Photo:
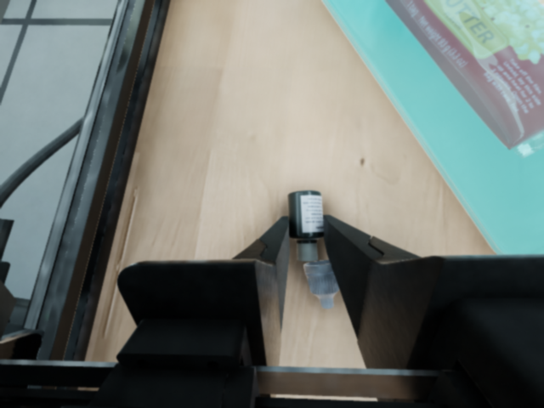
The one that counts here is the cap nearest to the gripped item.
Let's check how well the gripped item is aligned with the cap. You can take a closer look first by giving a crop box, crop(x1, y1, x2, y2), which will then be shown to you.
crop(280, 170, 380, 270)
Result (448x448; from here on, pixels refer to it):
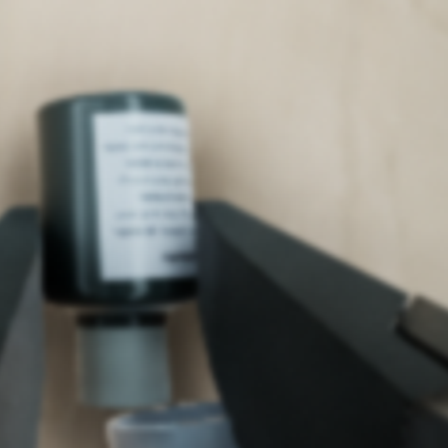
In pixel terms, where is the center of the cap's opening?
(179, 414)
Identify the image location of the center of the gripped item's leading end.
(124, 400)
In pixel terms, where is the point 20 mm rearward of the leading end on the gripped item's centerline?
(115, 232)
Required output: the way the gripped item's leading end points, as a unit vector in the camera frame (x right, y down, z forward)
[0.03, 0.99, -0.13]
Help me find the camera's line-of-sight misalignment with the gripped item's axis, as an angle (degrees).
81
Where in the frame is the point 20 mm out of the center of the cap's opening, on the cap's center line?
(148, 243)
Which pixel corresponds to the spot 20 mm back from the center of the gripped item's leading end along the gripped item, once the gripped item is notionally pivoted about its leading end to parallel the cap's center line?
(96, 234)
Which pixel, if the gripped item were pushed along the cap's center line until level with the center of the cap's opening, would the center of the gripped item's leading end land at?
(127, 418)
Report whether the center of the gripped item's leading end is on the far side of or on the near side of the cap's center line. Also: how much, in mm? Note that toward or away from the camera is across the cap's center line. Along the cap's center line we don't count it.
Can't tell exactly from this view: probably between 5.0 mm to the near side and 8.0 mm to the far side. I'd look again from closer, or from another side.
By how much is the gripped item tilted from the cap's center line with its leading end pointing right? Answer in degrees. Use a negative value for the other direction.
-7
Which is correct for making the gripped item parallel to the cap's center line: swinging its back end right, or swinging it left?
left
